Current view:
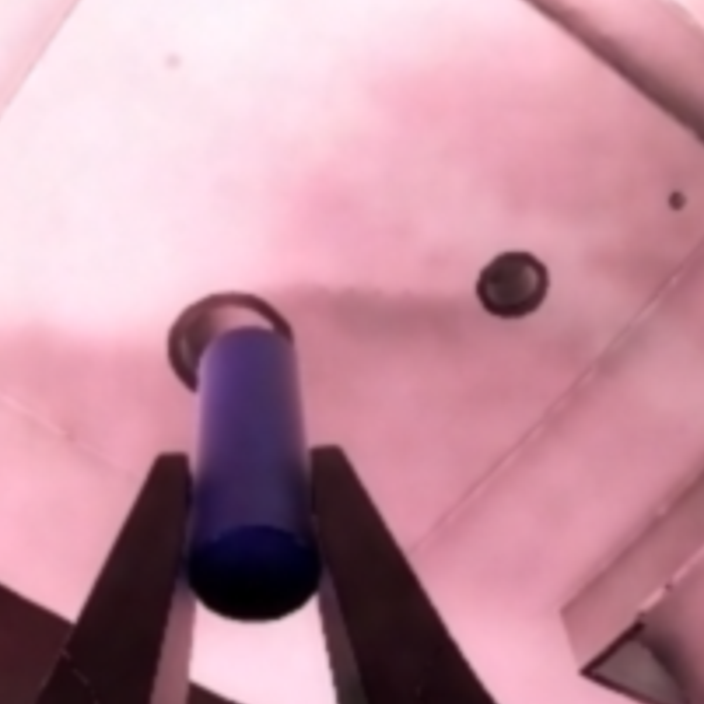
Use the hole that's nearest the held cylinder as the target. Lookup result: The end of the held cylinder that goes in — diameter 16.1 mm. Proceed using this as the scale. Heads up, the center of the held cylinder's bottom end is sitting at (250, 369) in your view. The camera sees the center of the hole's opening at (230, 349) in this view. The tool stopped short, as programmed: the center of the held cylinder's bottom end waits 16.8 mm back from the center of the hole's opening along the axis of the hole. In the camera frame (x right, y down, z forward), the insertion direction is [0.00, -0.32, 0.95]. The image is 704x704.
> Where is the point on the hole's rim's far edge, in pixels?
(230, 391)

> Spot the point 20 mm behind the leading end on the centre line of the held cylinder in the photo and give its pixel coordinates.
(251, 440)

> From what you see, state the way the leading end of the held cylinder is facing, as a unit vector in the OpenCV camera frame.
[0.00, -0.30, 0.95]

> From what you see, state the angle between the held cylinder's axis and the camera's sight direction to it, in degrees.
30.7

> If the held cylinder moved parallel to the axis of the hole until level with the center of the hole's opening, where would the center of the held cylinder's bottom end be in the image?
(250, 317)

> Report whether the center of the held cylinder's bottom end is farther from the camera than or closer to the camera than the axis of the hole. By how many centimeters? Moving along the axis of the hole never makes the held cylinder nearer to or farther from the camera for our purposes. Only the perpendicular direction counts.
0.63 cm closer

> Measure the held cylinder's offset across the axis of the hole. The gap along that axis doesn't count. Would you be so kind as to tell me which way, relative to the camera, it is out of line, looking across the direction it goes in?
Toward the camera
